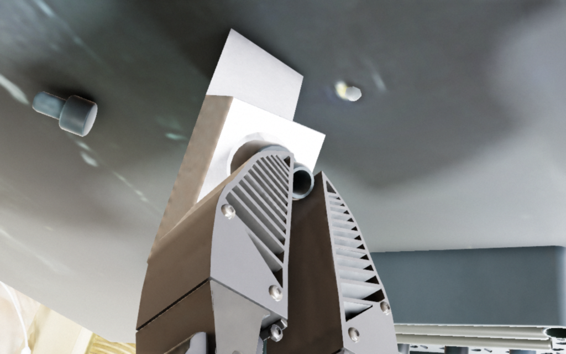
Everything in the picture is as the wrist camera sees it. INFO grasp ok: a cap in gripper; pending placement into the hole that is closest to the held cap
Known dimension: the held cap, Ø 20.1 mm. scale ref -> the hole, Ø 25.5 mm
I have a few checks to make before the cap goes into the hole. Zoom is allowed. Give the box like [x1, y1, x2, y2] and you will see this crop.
[170, 110, 330, 270]
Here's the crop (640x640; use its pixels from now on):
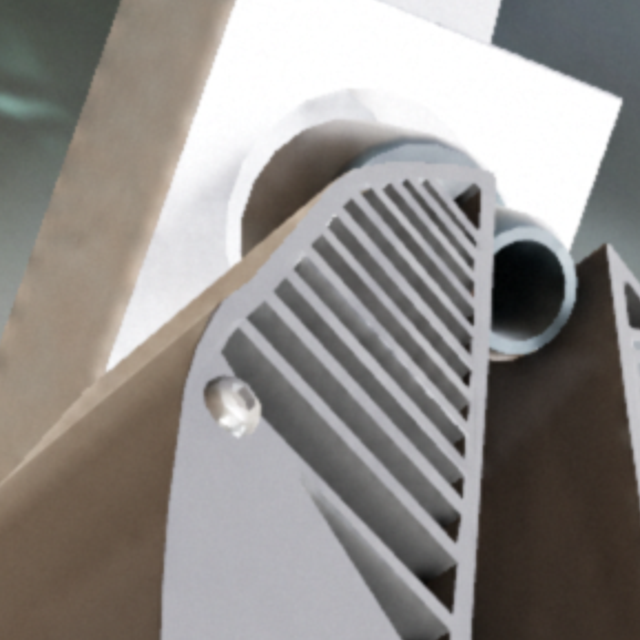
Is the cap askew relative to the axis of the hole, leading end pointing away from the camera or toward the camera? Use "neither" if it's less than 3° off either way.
toward
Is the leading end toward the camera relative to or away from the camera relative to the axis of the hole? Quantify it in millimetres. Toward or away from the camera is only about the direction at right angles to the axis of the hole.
toward, 3.6 mm
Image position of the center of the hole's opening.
(358, 227)
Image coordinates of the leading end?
(339, 230)
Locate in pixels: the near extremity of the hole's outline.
(233, 184)
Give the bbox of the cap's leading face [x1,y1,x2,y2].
[235, 117, 438, 341]
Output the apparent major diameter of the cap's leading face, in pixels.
229 px
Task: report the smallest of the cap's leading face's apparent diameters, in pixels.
200 px
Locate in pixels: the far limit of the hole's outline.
(475, 268)
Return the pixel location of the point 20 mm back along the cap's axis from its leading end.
(451, 267)
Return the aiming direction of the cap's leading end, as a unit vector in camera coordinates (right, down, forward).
[-0.49, -0.16, 0.85]
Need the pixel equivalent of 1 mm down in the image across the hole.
10.9
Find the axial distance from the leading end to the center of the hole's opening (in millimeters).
4.4 mm
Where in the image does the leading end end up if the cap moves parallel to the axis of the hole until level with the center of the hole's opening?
(321, 224)
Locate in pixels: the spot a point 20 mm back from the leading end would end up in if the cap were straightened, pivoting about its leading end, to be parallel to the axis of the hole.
(436, 264)
